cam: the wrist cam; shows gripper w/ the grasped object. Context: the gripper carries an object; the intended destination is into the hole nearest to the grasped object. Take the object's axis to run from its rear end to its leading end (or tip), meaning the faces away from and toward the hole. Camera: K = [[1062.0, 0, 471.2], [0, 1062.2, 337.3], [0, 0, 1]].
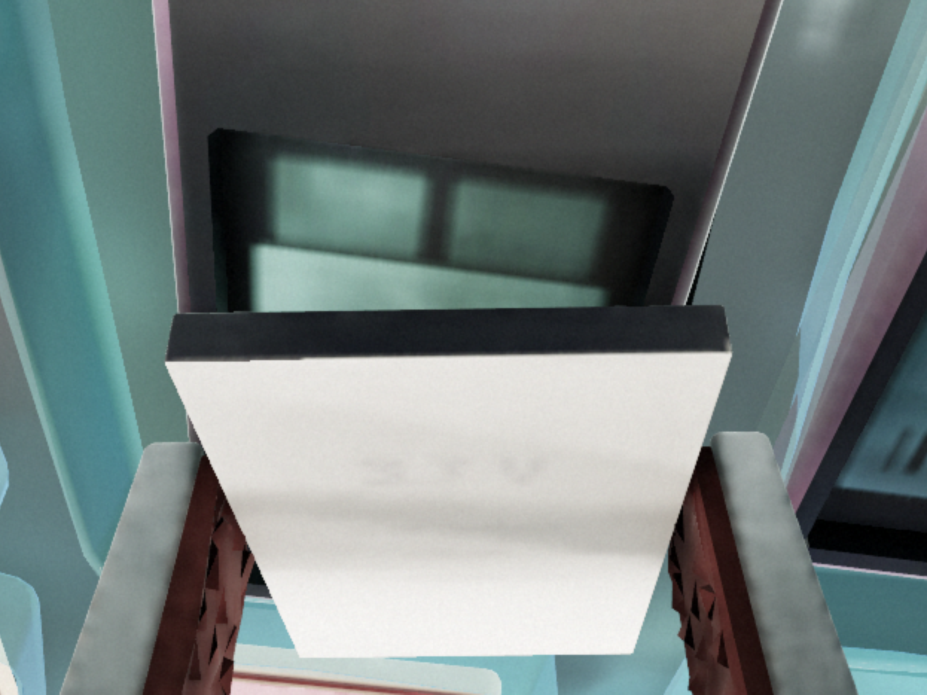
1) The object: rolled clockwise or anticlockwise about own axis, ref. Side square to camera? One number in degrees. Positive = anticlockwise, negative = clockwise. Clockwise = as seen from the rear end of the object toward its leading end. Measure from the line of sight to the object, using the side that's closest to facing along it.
1
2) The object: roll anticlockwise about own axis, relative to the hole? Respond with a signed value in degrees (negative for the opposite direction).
7
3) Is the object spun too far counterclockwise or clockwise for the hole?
Counterclockwise
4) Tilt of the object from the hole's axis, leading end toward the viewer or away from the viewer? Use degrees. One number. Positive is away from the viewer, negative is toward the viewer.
-14
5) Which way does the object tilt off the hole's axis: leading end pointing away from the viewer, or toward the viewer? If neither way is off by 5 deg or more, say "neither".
Toward
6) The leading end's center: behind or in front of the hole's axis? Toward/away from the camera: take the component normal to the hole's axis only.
In front
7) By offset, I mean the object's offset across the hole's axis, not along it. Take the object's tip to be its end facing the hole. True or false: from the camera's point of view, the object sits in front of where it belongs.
True
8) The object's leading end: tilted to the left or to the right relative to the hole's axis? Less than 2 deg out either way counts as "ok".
Left
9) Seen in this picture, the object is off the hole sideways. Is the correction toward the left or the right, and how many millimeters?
Toward the left, 5.7 mm
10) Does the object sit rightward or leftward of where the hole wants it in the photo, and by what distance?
Rightward, 5.7 mm
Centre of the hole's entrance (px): (414, 419)
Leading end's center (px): (459, 504)
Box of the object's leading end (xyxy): [172, 303, 724, 622]
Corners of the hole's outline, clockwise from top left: (205, 121), (683, 185), (554, 620), (227, 582)
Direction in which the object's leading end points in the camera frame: [-0.01, -0.82, 0.57]
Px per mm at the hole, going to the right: 8.9
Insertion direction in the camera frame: [0.05, -0.65, 0.76]
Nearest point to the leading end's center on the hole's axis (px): (401, 513)
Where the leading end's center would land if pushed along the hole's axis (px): (466, 409)
